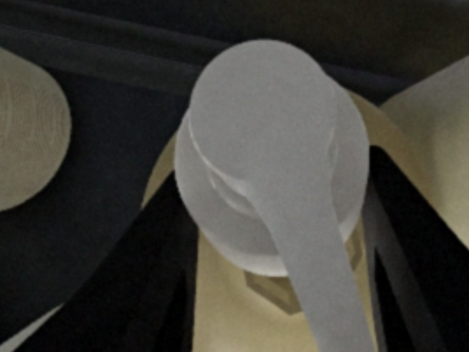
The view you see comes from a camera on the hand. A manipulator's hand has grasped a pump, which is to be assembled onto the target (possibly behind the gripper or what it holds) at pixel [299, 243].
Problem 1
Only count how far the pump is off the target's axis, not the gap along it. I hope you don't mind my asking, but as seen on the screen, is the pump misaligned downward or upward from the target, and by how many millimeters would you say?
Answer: Upward, 11.3 mm

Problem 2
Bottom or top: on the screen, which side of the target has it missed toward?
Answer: top

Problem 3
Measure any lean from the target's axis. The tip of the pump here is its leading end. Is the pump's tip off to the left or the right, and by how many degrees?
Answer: The right, 5°

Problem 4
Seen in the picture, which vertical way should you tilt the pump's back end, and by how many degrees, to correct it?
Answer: Down, 13°

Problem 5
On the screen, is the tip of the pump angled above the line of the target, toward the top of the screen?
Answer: No
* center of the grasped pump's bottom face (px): (278, 180)
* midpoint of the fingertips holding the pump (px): (277, 184)
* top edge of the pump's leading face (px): (278, 97)
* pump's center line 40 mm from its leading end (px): (261, 106)

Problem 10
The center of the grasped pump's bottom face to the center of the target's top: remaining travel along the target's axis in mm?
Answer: Hard to tell when looking along the axis: about 5 to 20 mm. A side view would help.
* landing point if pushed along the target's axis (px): (275, 179)
